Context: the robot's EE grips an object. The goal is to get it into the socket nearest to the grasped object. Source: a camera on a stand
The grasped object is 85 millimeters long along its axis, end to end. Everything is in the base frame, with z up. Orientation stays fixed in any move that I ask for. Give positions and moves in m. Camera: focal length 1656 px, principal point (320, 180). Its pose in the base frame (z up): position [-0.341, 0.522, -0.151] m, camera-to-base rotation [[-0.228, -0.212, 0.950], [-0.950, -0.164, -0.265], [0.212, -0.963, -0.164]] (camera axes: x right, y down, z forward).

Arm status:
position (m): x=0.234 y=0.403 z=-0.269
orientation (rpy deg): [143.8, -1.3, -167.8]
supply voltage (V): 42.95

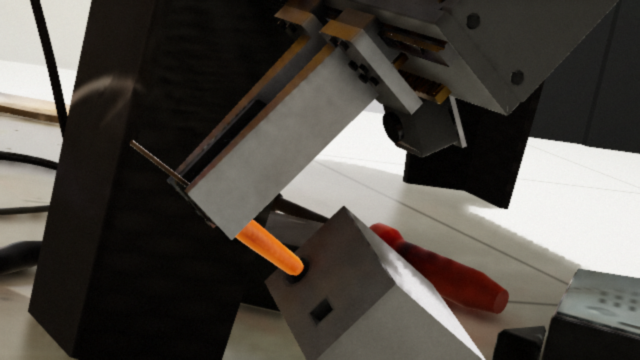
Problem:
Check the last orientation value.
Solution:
[143.8, -1.3, -167.8]
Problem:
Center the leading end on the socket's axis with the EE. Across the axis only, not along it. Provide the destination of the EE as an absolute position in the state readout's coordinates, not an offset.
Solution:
x=0.238 y=0.404 z=-0.269
